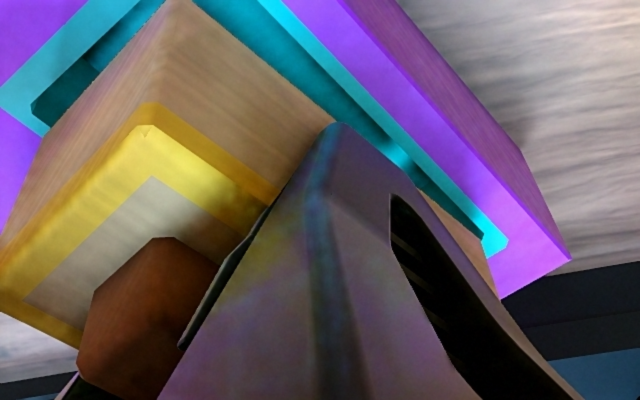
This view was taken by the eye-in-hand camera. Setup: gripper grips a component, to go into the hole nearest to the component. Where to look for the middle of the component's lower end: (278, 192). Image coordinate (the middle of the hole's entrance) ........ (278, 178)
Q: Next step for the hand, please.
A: Turn the component 4.8° clockwise, as seen from its back end. Then push it straight in.
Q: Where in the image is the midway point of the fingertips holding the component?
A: (283, 218)
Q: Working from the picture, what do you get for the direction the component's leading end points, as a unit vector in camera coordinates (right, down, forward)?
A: [-0.05, -0.63, 0.78]
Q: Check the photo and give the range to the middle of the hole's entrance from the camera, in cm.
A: 11.5 cm
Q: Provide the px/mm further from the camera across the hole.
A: 5.0
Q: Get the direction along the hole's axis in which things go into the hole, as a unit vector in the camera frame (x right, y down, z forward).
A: [-0.06, -0.63, 0.77]
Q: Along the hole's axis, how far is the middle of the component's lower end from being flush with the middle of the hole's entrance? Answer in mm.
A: 3.3 mm
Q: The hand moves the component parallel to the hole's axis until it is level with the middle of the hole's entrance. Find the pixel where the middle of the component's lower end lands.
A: (277, 179)
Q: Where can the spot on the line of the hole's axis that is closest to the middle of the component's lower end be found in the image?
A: (278, 191)
